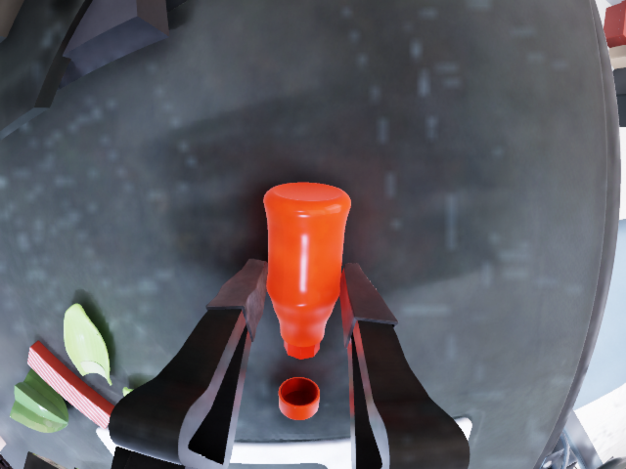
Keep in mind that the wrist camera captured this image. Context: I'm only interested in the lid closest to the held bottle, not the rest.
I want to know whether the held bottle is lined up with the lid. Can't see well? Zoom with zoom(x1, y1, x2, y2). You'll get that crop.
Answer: zoom(210, 240, 410, 440)
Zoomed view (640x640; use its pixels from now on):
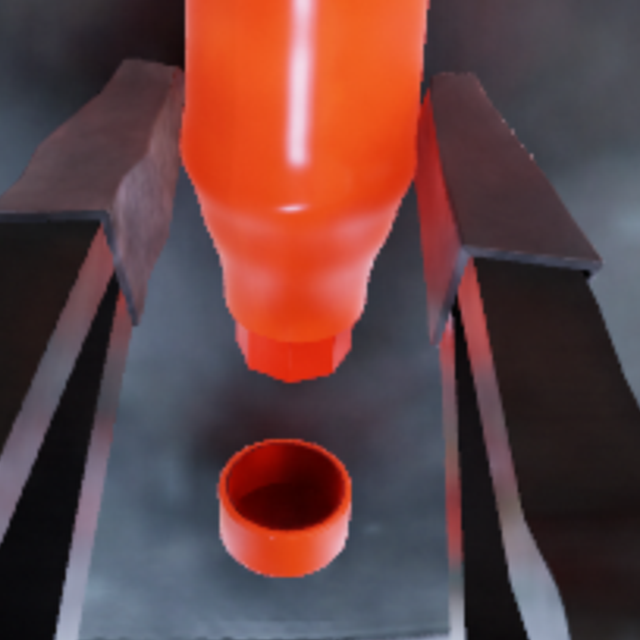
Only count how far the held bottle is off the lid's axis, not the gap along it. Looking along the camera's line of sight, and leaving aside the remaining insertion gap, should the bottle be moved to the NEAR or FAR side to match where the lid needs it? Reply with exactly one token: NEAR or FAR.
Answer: NEAR
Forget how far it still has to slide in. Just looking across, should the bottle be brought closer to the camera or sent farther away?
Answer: closer
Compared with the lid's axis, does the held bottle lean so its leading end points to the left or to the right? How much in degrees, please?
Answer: right, 0.5 degrees
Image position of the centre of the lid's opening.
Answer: (285, 485)
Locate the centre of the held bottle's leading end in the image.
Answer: (293, 343)
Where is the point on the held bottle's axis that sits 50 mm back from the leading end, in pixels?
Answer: (305, 22)
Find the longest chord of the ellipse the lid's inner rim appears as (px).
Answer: 113 px
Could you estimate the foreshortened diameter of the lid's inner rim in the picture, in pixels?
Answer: 84 px
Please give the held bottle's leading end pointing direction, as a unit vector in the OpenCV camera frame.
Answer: [-0.05, 0.92, 0.39]
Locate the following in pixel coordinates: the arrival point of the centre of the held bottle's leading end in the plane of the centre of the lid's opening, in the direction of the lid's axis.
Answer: (288, 461)
